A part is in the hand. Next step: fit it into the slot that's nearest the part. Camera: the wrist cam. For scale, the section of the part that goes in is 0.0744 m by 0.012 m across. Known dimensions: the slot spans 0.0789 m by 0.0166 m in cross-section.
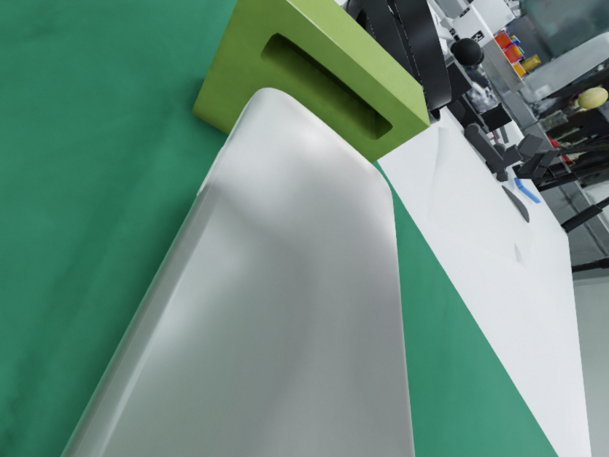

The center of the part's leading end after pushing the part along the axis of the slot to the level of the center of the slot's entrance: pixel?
(333, 91)
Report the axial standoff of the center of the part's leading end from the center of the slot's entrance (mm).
34 mm
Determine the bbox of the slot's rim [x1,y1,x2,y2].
[262, 36, 389, 138]
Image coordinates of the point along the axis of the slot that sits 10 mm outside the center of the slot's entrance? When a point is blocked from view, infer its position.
(332, 107)
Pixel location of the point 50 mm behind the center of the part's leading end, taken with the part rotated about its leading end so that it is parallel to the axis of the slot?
(321, 247)
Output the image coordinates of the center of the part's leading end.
(329, 140)
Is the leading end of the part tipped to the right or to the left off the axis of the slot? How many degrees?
Right, 1°
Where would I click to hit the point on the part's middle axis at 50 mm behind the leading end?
(317, 238)
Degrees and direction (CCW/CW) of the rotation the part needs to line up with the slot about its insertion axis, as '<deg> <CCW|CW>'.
2 CCW
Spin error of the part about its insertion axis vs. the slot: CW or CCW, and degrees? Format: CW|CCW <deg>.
CW 2
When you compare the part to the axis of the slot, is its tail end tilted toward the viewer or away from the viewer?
Toward
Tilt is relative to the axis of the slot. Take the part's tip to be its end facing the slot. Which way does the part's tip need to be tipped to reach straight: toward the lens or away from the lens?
Toward the lens, by 7°.
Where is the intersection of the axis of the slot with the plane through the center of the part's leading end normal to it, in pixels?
(329, 143)
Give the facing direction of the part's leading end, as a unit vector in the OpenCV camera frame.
[0.15, -0.78, 0.61]
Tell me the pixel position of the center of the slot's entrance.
(333, 95)
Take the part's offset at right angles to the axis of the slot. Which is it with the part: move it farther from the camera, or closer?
Move it farther from the camera, 2 mm.
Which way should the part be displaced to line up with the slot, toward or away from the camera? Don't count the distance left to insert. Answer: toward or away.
away
